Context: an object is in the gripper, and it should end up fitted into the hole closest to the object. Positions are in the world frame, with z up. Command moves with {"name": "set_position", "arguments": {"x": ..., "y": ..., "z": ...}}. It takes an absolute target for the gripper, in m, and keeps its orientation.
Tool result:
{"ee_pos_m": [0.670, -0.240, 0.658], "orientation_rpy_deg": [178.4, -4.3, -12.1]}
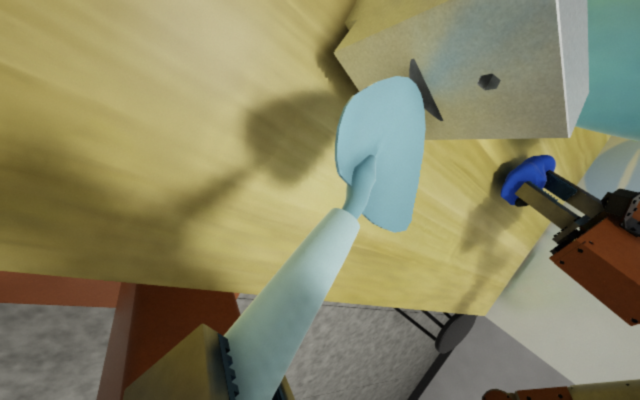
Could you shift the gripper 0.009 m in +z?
{"name": "set_position", "arguments": {"x": 0.670, "y": -0.240, "z": 0.667}}
